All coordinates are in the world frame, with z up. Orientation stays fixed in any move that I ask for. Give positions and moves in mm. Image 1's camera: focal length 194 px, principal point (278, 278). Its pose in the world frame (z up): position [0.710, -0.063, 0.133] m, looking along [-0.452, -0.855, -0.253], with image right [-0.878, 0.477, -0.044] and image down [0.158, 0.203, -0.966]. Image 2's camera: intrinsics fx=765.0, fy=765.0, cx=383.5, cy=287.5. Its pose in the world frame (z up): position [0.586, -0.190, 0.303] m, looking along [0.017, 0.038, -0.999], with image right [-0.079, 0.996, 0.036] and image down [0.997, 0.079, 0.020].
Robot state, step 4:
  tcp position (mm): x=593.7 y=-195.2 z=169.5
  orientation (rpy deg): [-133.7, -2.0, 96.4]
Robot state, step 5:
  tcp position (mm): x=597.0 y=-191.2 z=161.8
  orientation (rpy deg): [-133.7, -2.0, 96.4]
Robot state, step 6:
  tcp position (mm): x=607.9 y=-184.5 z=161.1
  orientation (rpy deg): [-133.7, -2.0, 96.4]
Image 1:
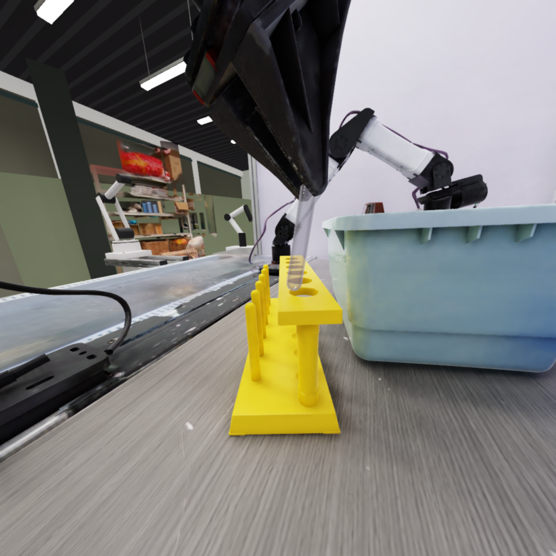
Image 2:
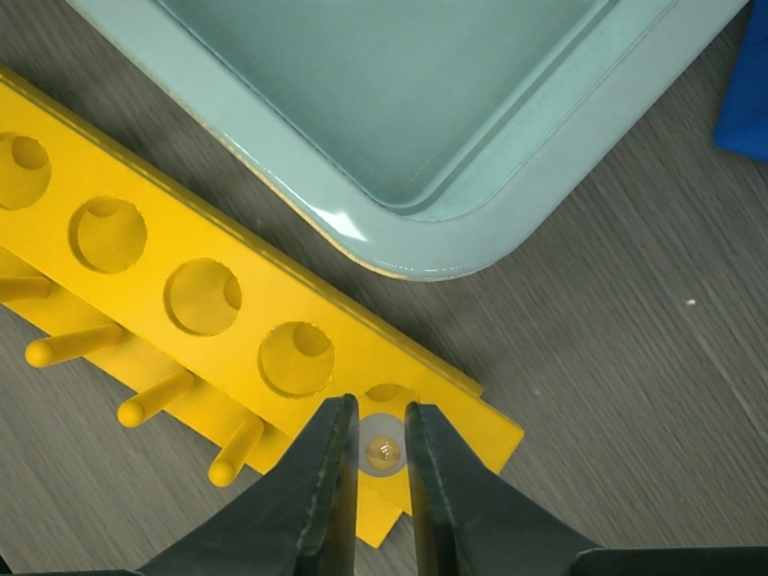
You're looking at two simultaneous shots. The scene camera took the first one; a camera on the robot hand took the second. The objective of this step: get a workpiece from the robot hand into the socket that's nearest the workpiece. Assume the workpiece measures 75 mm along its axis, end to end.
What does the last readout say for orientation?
[-133.7, -2.0, 96.4]
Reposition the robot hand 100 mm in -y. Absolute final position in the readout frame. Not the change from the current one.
x=607.9 y=-284.5 z=161.1
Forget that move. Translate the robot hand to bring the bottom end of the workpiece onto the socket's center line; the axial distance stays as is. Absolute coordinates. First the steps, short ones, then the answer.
Now at x=607.9 y=-184.5 z=161.1
Move by x=-8.7 y=1.2 z=0.0
x: 607.9 - 8.7 = 599.2
y: -184.5 + 1.2 = -183.3
z: 161.1 + 0.0 = 161.1
Final answer: x=599.2 y=-183.3 z=161.1
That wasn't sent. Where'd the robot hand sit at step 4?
x=593.7 y=-195.2 z=169.5
